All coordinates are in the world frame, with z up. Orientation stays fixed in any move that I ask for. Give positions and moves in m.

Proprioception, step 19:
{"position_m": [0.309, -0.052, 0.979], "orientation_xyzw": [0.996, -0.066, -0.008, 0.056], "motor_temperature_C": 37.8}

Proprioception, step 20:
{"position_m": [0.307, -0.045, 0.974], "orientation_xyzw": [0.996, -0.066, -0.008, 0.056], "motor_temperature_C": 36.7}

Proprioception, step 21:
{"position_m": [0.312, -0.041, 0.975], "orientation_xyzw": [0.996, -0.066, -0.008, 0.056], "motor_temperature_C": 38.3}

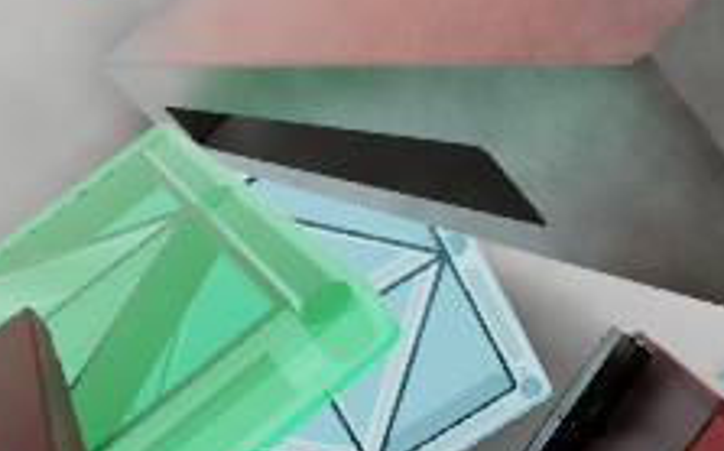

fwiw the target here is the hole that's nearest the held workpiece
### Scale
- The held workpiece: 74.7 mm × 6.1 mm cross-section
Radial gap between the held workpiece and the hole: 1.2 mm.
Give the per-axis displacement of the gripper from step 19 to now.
[0.003, 0.011, -0.004]
